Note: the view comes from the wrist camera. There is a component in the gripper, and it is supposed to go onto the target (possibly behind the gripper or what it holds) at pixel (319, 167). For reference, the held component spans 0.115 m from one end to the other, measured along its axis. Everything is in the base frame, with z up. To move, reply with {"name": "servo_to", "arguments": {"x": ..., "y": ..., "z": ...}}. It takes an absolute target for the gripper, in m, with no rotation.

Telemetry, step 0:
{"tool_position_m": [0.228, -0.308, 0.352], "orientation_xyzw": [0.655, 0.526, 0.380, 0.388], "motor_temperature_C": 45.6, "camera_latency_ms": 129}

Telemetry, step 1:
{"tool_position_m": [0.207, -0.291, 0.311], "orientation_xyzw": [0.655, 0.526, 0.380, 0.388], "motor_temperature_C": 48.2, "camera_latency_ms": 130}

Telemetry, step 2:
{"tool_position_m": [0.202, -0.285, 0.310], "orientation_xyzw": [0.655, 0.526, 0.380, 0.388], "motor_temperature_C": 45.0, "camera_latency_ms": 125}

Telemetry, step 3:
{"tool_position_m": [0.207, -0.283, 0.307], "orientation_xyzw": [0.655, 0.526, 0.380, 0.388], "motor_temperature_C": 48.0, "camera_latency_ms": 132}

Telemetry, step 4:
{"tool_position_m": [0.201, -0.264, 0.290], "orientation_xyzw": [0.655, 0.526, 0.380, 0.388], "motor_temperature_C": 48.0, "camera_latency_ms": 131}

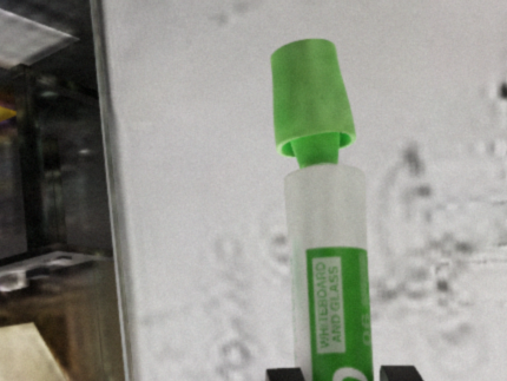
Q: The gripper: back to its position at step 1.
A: {"name": "servo_to", "arguments": {"x": 0.207, "y": -0.291, "z": 0.311}}
